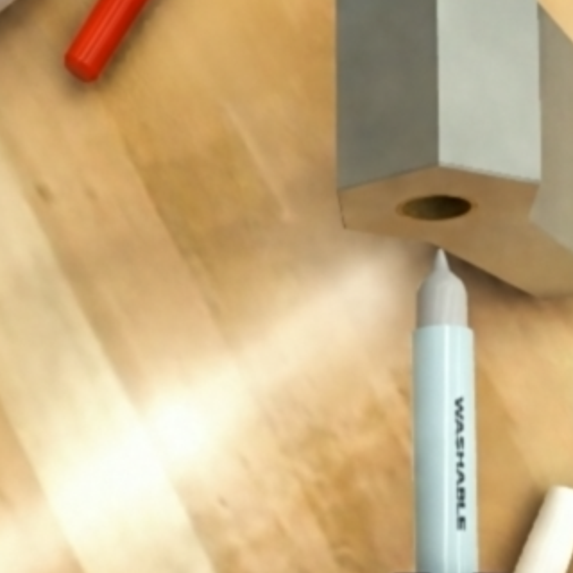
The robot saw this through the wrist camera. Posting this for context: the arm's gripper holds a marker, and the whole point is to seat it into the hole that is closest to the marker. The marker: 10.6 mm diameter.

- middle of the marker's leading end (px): (440, 249)
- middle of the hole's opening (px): (436, 208)
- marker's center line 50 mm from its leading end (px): (444, 541)
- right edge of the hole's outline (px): (471, 206)
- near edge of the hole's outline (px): (436, 195)
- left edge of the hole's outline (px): (401, 209)
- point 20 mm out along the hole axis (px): (437, 319)
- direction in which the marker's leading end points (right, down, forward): [0.00, -0.99, 0.13]
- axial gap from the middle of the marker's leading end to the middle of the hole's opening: 8.8 mm
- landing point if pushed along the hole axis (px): (439, 199)
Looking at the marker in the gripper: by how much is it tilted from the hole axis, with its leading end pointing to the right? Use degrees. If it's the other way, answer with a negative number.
-0.1
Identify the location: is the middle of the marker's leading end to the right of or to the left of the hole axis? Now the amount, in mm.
right, 0.5 mm
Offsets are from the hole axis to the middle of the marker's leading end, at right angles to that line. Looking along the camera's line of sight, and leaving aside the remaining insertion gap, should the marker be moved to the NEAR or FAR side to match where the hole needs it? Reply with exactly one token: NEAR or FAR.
FAR
